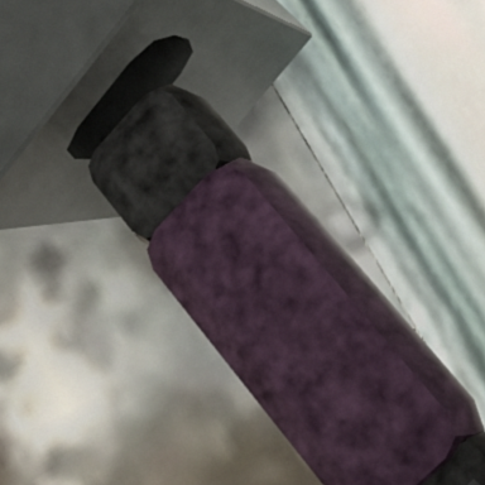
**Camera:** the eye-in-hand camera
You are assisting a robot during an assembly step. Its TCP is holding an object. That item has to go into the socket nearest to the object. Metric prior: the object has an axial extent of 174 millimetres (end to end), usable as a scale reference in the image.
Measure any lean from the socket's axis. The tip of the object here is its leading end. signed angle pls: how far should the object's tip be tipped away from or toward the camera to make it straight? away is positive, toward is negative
-11°

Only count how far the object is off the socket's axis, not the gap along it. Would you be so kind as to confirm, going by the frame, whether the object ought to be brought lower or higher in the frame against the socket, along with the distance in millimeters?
Higher, 2.0 mm

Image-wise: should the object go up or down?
Up

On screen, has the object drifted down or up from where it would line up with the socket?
Down

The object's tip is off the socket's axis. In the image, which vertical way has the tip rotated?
Up

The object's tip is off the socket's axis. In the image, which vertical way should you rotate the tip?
Down

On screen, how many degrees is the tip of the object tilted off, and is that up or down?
6°, up

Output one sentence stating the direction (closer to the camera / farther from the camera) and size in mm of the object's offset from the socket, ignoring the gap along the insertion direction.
The object is 2.7 mm closer to the camera.

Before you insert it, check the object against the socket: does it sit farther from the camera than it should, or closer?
Closer

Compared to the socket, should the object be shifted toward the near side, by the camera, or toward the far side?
Toward the far side, 2.7 mm.
